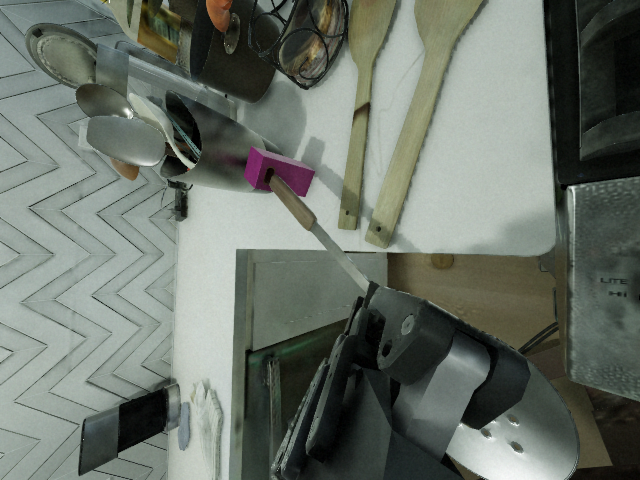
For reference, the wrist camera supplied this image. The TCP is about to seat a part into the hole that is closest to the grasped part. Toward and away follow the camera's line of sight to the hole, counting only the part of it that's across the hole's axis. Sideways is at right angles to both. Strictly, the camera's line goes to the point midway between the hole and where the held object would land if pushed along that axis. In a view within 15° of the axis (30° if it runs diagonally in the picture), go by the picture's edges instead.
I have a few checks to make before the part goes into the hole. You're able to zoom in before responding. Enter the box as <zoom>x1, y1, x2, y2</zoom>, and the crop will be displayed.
<zoom>250, 120, 350, 220</zoom>
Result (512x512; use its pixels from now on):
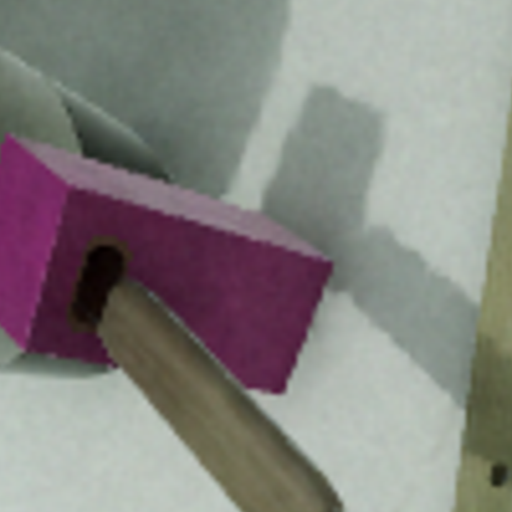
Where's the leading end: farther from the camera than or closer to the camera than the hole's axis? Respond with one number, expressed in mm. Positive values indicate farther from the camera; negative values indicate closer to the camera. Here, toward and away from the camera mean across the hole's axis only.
+4.7
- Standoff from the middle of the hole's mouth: 3.8 mm
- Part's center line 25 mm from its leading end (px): x=161, y=357
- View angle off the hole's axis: 32 degrees
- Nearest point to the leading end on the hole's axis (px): x=105, y=292
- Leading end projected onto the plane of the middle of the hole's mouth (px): x=109, y=300
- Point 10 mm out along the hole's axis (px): x=115, y=302
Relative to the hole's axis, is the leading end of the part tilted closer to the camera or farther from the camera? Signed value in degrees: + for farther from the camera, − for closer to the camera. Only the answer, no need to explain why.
-4
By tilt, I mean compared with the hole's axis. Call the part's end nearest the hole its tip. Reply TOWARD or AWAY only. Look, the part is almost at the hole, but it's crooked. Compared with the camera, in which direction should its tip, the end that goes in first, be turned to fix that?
AWAY
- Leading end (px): x=115, y=306
